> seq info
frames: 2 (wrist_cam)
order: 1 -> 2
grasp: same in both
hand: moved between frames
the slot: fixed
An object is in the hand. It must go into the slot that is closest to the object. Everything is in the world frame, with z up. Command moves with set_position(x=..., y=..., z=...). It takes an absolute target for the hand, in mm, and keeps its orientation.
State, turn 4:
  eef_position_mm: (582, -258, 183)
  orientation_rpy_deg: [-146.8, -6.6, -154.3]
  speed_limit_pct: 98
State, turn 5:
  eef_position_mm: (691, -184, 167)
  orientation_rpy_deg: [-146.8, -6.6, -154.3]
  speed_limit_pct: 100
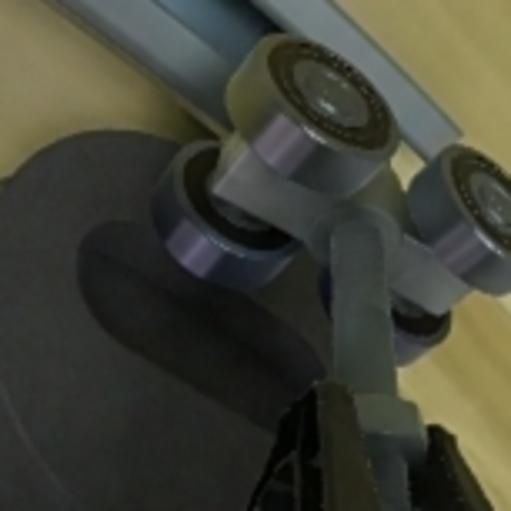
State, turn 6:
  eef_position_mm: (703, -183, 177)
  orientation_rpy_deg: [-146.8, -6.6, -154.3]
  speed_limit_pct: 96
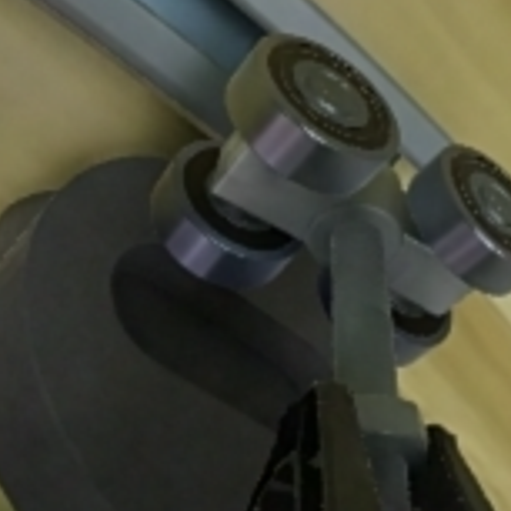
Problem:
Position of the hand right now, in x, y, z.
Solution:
(703, -183, 177)
